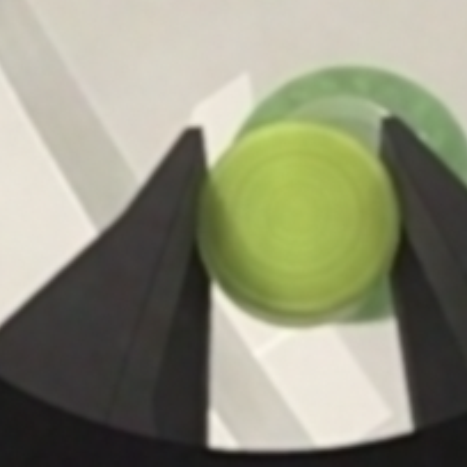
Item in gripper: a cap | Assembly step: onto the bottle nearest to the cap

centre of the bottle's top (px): (334, 164)
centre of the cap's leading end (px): (298, 233)
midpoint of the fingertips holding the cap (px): (293, 148)
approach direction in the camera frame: [0.07, 0.11, 0.99]
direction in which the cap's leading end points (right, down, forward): [-0.04, 0.29, 0.96]
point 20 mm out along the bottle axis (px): (324, 146)
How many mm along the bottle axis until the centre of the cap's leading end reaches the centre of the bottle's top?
Hard to tell when looking along the axis: about 9 to 25 mm. A side view would settle it.
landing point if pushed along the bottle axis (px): (312, 240)
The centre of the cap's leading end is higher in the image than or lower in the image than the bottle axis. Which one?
lower
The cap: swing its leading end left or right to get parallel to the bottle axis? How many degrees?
6.2 degrees right
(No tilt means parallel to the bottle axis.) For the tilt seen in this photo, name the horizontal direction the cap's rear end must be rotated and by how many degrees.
Left, 6.2°
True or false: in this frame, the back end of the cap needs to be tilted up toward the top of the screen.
False
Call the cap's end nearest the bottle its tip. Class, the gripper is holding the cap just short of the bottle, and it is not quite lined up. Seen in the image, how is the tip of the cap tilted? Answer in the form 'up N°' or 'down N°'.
down 10.3°
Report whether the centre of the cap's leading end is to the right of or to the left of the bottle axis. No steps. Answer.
left
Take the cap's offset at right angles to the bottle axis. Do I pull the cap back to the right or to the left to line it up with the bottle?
right
